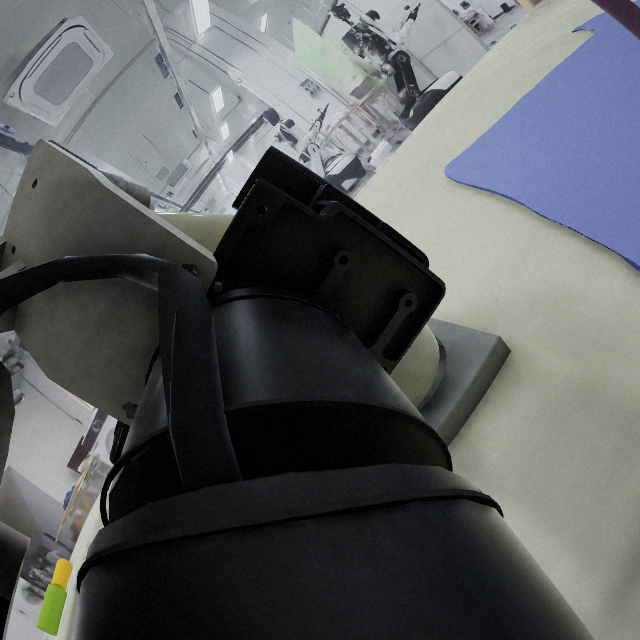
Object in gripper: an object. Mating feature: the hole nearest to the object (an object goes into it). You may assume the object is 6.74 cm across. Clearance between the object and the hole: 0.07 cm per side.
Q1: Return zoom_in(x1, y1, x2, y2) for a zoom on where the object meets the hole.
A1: zoom_in(320, 280, 540, 500)
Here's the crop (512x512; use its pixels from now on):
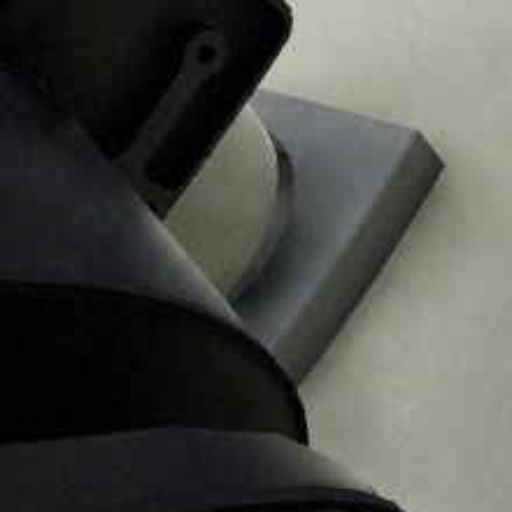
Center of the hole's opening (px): (195, 224)
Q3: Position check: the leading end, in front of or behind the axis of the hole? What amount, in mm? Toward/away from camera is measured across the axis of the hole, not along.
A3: In front, 13 mm
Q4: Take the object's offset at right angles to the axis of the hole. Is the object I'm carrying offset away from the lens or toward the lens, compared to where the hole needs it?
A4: It's offset toward the lens.
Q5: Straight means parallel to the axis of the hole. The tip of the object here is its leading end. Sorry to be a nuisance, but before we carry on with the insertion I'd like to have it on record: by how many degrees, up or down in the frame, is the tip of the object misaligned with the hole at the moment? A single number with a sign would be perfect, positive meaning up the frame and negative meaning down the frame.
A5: +9°
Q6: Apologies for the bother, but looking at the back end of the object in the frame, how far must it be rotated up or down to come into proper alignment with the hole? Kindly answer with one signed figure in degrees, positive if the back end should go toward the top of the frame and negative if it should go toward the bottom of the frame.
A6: +9°
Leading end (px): (199, 220)
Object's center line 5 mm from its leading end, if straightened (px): (187, 211)
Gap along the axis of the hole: 10 mm
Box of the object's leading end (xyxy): [130, 119, 279, 328]
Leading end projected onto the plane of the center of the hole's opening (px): (221, 238)
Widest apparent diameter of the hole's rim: 238 px
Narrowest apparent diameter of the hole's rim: 143 px
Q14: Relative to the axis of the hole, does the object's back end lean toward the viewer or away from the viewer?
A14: Away
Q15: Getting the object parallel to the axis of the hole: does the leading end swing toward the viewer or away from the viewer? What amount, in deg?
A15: Away, 5 deg
